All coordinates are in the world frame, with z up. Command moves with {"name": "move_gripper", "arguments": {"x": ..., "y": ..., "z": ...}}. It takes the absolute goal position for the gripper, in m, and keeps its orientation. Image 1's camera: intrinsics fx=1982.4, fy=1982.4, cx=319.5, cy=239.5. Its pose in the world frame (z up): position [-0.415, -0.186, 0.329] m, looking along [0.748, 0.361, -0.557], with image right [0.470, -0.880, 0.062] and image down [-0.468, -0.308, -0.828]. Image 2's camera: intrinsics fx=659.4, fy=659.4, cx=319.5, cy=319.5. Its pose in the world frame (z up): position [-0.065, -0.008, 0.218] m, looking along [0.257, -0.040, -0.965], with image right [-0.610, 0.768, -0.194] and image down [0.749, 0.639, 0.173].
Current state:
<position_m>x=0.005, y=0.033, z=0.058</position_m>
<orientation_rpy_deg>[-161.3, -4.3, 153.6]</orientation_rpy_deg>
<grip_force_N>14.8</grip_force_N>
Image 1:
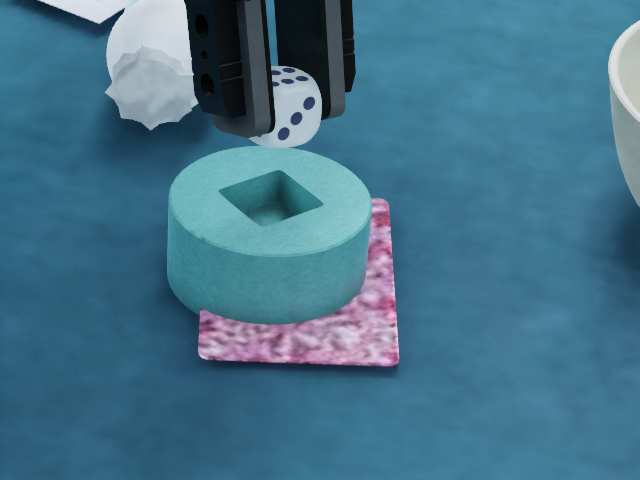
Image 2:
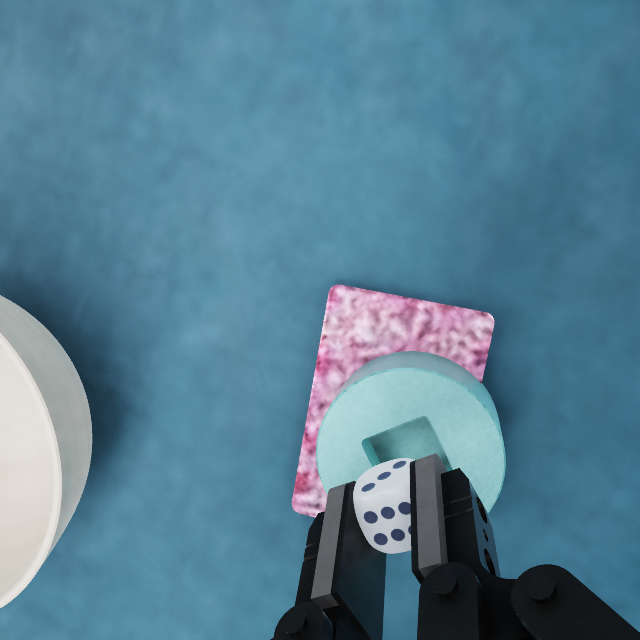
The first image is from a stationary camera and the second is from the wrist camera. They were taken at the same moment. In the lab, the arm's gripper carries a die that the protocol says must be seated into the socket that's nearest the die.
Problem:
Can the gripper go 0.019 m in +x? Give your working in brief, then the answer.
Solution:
Now at x=0.005, y=0.033, z=0.058
Move by x=0.019, y=0.000, z=0.000
x: 0.005 + 0.019 = 0.024
y: 0.033 + 0.000 = 0.033
z: 0.058 + 0.000 = 0.058
Answer: {"name": "move_gripper", "arguments": {"x": 0.024, "y": 0.033, "z": 0.058}}
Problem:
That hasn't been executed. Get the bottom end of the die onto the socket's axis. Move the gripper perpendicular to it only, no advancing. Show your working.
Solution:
Now at x=0.005, y=0.033, z=0.058
Move by x=0.000, y=0.001, z=0.000
x: 0.005 + 0.000 = 0.005
y: 0.033 + 0.001 = 0.034
z: 0.058 + 0.000 = 0.058
Answer: {"name": "move_gripper", "arguments": {"x": 0.005, "y": 0.034, "z": 0.058}}
